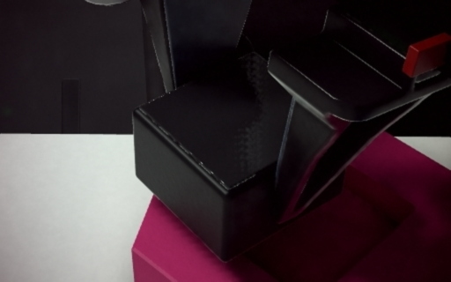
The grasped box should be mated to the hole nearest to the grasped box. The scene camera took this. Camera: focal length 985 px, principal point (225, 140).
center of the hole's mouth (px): (303, 210)
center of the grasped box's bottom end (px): (238, 185)
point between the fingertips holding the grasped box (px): (240, 171)
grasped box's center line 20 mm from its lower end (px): (240, 140)
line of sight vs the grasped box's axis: 44°
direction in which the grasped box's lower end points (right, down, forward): [-0.03, 0.73, 0.68]
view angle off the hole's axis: 42°
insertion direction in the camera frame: [-0.01, 0.72, 0.69]
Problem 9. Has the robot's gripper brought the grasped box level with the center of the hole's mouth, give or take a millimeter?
no
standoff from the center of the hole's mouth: 8 mm
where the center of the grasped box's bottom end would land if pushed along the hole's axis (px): (237, 202)
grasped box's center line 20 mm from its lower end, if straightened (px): (239, 141)
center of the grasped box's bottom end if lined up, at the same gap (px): (304, 194)
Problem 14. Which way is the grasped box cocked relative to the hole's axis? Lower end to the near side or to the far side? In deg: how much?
1° to the near side
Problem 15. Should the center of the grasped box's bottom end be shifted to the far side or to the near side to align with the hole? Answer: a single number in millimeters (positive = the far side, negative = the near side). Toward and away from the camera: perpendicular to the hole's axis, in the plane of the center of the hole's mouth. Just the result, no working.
-2
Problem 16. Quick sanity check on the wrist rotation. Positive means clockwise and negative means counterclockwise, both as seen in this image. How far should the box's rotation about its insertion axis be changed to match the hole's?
-8°
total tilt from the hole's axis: 1°
